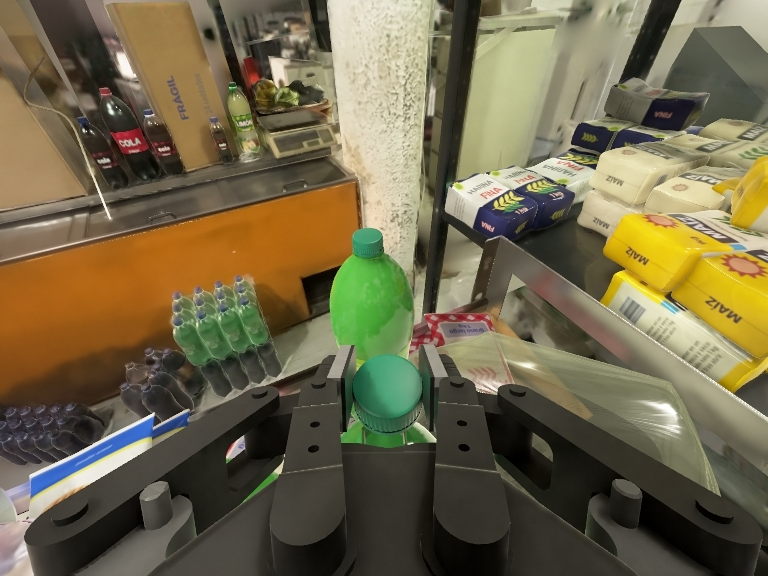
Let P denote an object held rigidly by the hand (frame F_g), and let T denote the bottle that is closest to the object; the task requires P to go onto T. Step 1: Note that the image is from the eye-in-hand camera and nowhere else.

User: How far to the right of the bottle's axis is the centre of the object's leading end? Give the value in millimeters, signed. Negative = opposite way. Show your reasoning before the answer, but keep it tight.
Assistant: Lower end at (388, 400), bottle at (384, 435)
Gap along the axis ≈ 35.9 mm
Pushed straight on, it lands at (389, 435)
Its miss has a component of 5.1 px right
Scale that way ≈ 1.87 px/mm
Offset = 5.1 / 1.87 = 2.7 mm
=> +2.7
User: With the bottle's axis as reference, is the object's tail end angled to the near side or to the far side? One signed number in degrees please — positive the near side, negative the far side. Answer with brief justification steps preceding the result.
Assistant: Lower end at (388, 400)
10 mm back along its center line: (387, 390)
If it were straight, that would be at (387, 388)
The difference has a component of 1.3 px to the near side
At about 2.04 px/mm, that's 1.3 / 2.04 = 0.6 mm
Its tail end leans asin(0.6 / 10) = 3° that way, so its lower end points to the far side
=> +3
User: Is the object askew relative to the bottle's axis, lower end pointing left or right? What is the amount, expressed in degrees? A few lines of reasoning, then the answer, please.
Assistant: Lower end at (388, 400)
10 mm back along its center line: (387, 390)
If it were straight, that would be at (387, 388)
The difference has a component of 0.0 px right
At about 2.27 px/mm, that's 0.0 / 2.27 = 0.0 mm
Its tail end leans asin(0.0 / 10) = 0° that way
=> 0 deg
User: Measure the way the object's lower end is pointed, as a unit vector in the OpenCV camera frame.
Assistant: [0.02, 0.71, 0.71]
